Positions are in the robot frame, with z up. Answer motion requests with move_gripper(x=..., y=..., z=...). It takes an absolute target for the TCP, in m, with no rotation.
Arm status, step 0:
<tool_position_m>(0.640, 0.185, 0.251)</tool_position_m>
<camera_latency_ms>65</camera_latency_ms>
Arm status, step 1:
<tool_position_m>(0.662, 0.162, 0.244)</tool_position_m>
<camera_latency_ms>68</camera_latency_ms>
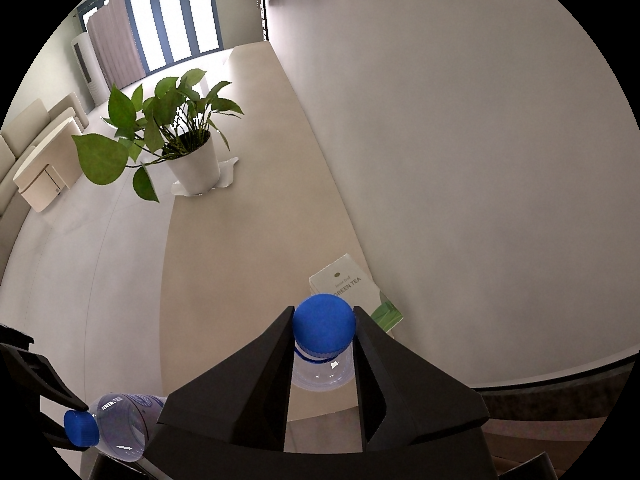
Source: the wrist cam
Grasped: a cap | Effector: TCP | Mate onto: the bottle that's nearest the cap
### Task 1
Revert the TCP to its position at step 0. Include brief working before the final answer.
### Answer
Now at (0.662, 0.162, 0.244)
Move by (-0.022, 0.023, 0.007)
x: 0.662 - 0.022 = 0.640
y: 0.162 + 0.023 = 0.185
z: 0.244 + 0.007 = 0.251
=> move_gripper(x=0.640, y=0.185, z=0.251)
